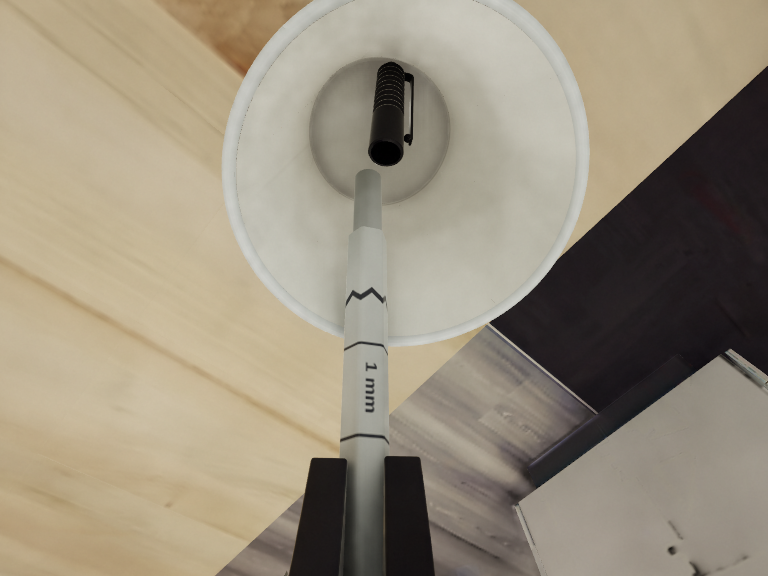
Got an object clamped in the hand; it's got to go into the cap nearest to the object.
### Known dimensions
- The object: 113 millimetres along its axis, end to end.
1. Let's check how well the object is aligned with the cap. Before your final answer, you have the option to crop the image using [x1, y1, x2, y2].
[300, 80, 480, 260]
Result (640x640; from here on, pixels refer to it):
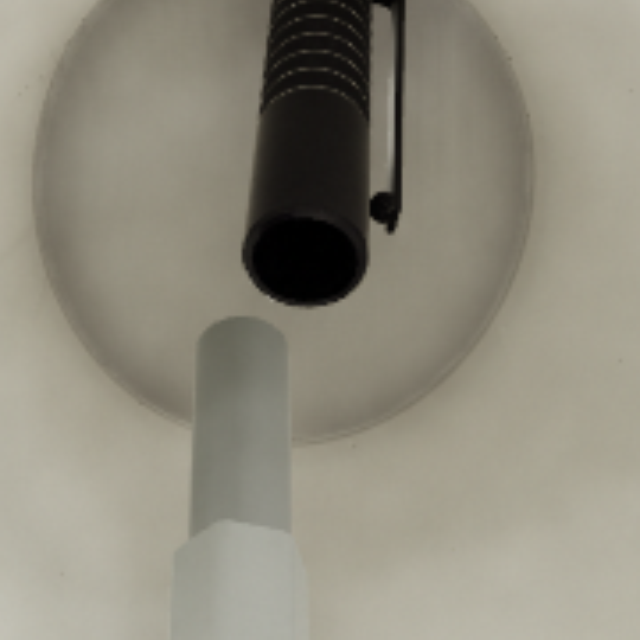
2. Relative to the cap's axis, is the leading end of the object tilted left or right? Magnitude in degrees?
3° left
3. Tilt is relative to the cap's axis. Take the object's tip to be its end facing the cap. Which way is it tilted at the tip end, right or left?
left
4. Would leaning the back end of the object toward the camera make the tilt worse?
Yes
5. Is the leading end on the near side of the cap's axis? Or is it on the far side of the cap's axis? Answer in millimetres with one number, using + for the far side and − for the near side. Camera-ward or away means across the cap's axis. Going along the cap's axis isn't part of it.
1.8
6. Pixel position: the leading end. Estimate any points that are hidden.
(242, 354)
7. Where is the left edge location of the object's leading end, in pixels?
(194, 351)
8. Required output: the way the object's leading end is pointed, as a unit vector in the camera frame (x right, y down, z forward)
[-0.01, -0.81, 0.59]
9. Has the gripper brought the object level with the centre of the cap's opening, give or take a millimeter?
No
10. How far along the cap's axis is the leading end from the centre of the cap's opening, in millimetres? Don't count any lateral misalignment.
11.4 mm
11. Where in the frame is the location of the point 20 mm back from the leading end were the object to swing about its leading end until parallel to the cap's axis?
(227, 517)
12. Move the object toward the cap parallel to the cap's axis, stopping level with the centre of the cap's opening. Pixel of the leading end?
(250, 270)
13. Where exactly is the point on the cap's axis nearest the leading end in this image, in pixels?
(299, 344)
